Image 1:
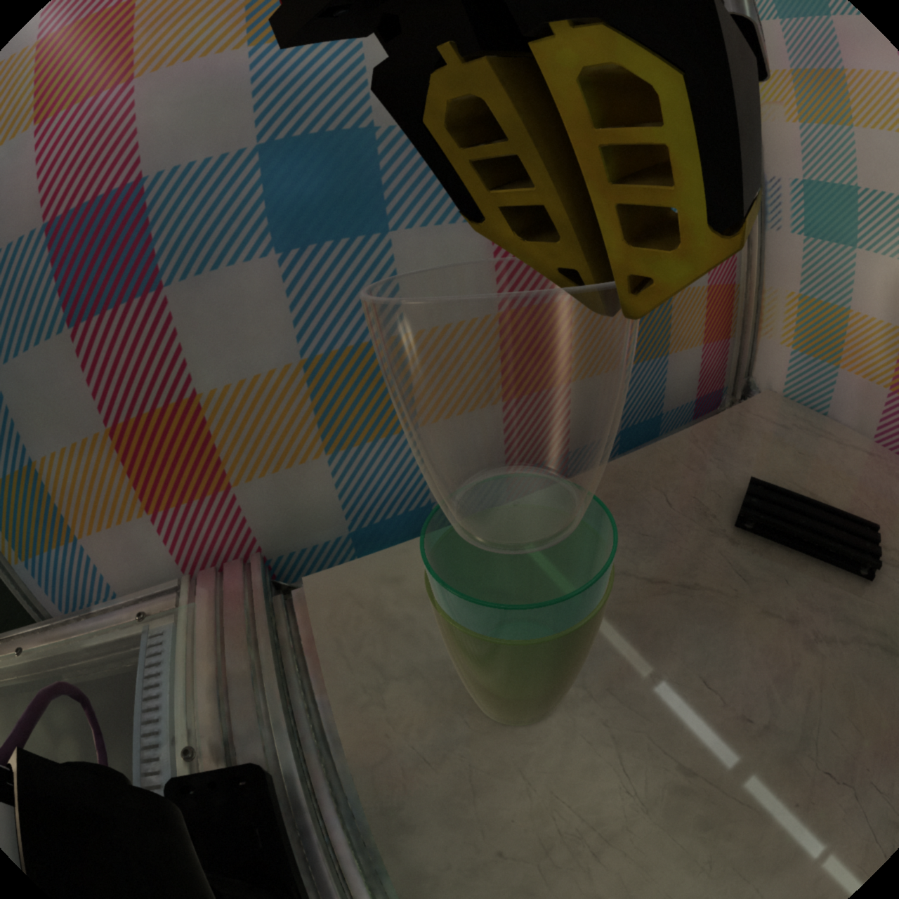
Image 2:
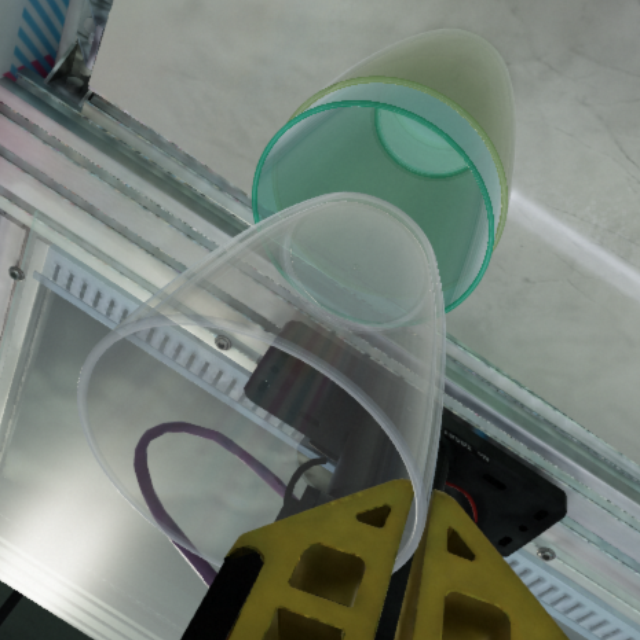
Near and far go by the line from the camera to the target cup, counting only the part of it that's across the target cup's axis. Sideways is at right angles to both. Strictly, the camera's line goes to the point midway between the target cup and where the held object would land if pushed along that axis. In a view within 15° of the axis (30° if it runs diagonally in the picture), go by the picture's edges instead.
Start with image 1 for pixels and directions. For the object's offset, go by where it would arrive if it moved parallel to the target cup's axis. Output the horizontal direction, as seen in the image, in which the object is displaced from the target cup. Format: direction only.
left
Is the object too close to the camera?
Yes.
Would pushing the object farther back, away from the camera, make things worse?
No
